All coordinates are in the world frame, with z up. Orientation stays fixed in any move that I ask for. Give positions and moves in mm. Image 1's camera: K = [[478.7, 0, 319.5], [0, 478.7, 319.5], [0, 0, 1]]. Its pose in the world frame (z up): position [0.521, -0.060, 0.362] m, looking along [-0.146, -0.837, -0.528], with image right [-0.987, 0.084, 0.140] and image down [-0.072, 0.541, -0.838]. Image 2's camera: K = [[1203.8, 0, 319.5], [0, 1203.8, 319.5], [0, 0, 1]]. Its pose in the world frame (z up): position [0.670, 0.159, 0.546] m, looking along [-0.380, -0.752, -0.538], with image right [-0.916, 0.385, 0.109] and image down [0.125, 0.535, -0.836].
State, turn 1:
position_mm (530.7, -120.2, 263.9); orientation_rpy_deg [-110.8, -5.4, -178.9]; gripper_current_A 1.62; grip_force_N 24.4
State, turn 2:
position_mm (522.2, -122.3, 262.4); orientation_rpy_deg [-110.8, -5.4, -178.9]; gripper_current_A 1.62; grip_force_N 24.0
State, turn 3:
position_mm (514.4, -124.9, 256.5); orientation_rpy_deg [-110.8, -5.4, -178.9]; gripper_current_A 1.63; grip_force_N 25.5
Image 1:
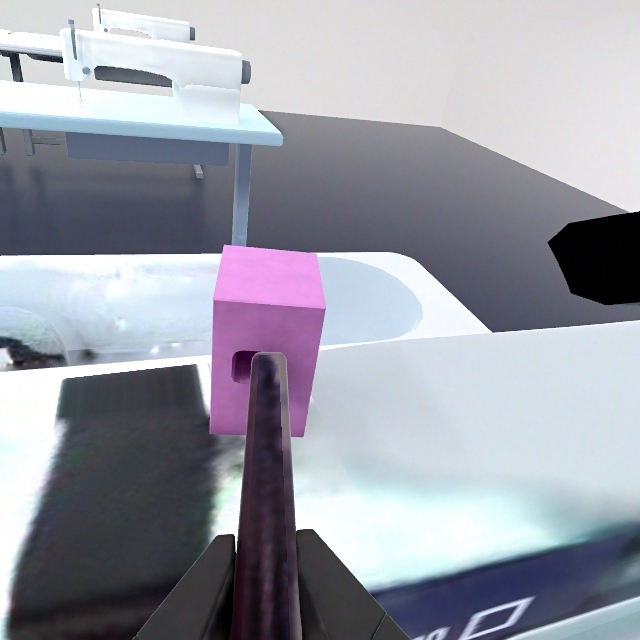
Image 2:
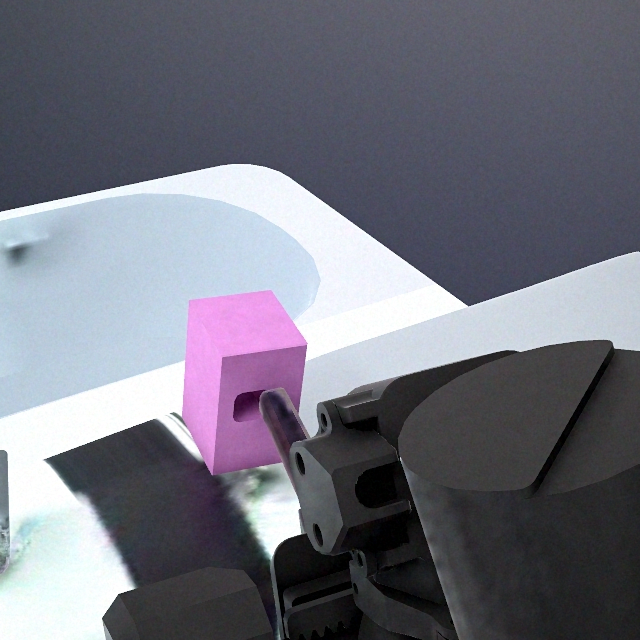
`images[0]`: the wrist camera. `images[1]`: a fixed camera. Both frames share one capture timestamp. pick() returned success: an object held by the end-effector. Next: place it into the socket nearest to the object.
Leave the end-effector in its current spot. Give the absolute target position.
(514.4, -124.9, 256.5)
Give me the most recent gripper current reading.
1.63 A
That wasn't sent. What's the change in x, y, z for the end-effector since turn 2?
(-7.8, -2.6, -5.9)
